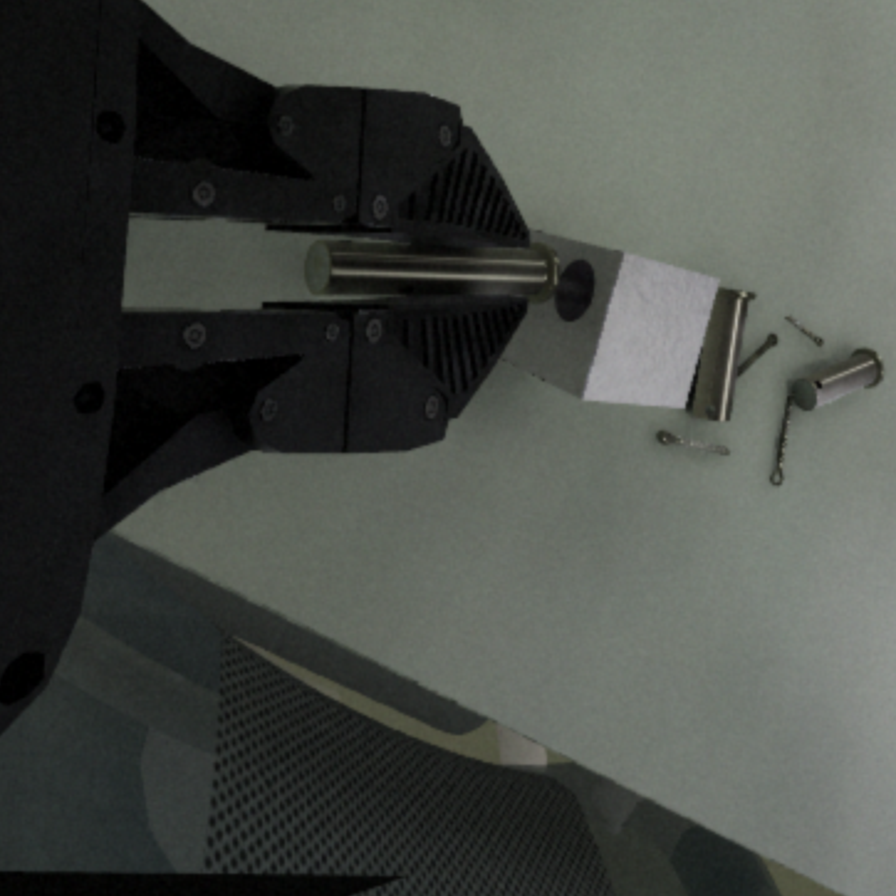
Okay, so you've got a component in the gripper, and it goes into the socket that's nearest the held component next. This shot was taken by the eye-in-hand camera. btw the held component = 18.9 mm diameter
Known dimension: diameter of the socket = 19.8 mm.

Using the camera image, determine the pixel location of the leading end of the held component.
(541, 272)
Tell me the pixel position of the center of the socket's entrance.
(574, 290)
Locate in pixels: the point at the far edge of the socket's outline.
(556, 286)
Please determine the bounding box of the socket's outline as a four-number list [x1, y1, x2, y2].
[555, 259, 595, 321]
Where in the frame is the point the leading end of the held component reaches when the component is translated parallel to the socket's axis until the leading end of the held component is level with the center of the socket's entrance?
(569, 279)
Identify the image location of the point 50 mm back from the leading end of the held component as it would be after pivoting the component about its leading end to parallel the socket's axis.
(372, 234)
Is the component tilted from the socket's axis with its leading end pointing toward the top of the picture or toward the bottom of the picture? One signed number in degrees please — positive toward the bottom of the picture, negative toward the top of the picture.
-10
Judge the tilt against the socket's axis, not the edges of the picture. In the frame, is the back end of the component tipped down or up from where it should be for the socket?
down
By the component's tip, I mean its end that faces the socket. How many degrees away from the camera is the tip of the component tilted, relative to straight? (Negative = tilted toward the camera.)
6°
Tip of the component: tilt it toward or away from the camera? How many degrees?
Toward, 6°
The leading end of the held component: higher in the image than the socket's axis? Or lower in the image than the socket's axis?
higher
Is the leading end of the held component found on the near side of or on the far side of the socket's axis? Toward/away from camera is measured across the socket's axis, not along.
far side
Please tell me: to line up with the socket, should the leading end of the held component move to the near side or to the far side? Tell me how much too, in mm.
near side, 4 mm
